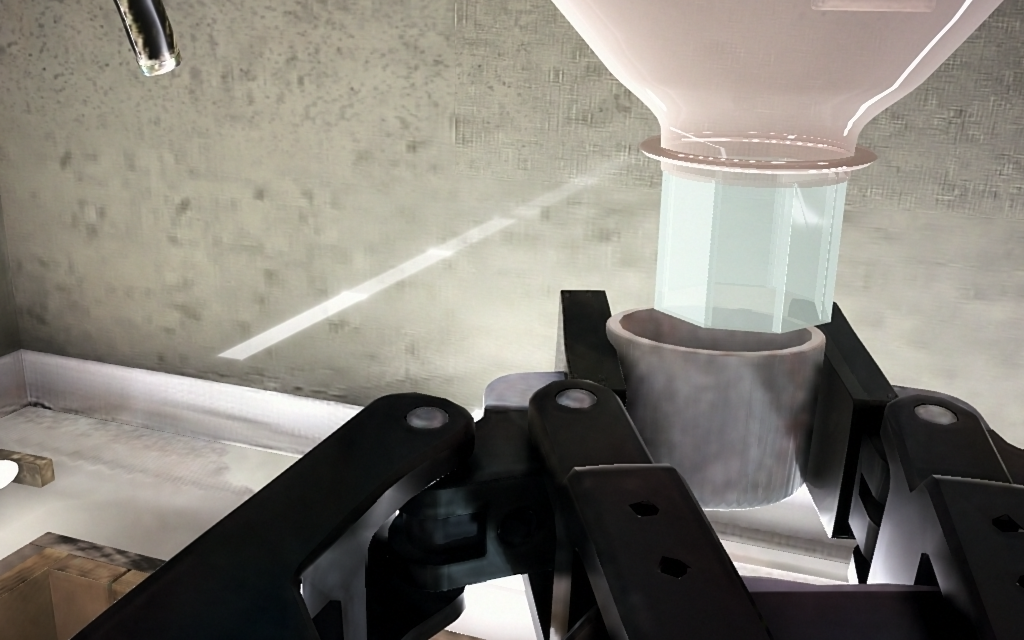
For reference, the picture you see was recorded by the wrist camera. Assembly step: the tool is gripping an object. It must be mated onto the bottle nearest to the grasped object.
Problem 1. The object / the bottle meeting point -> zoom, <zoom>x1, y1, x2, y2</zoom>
<zoom>540, 210, 930, 600</zoom>
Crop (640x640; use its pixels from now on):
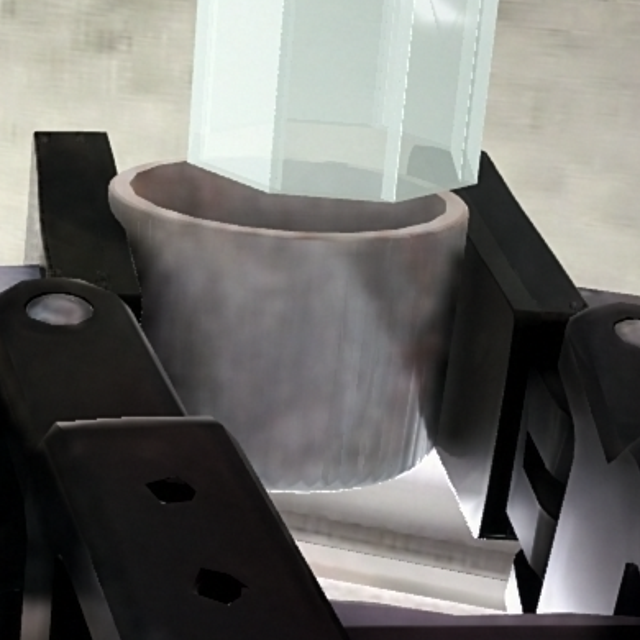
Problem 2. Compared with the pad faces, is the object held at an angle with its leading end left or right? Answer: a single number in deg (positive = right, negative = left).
0
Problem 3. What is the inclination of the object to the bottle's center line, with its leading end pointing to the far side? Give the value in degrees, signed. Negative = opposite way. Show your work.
Leading end at x=286, y=189
20 mm back along its center line: x=267, y=396
If it were straight, that would be at x=269, y=391
The difference has a component of 5.9 px to the near side
At about 4.38 px/mm, that's 5.9 / 4.38 = 1.3 mm
Its rear end leans asin(1.3 / 20) = 4° that way, so its leading end points to the far side
Answer: 4
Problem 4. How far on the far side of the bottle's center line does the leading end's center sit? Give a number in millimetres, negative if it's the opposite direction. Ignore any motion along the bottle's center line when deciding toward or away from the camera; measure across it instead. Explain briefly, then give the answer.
Leading end at x=286, y=189, bottle at x=328, y=155
Gap along the axis ≈ 2.8 mm
Pushed straight on, it lands at x=288, y=160
Its miss has a component of 7.3 px to the near side
Scale that way ≈ 3.07 px/mm
Offset = 7.3 / 3.07 = 2.4 mm
Answer: -2.4
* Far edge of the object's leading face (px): x=291, y=152
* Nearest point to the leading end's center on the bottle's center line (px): x=325, y=185
